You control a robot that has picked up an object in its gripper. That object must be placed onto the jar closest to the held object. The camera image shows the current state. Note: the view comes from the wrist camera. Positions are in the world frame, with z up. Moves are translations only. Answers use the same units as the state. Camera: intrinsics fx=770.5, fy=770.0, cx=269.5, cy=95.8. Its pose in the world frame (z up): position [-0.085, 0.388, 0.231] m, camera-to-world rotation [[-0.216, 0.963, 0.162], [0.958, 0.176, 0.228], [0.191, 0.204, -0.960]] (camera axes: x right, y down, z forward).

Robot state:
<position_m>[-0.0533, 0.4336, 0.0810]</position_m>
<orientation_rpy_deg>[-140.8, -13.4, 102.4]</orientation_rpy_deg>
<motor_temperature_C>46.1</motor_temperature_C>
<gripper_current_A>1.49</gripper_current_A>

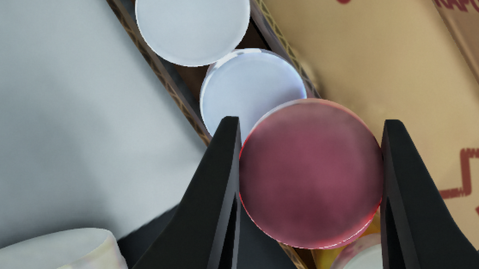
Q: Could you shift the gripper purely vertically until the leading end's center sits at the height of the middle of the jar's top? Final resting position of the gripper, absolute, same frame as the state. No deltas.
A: [-0.0533, 0.4336, 0.0576]
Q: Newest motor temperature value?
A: 46.1 C
